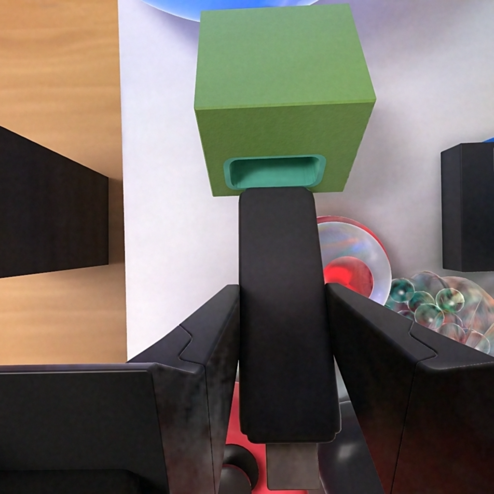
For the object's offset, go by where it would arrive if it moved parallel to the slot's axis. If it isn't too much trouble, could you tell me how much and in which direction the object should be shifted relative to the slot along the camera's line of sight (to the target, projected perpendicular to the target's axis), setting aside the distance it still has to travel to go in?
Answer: 10 mm toward the camera
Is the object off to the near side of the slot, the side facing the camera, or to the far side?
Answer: far
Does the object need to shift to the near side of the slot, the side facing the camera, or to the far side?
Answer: near
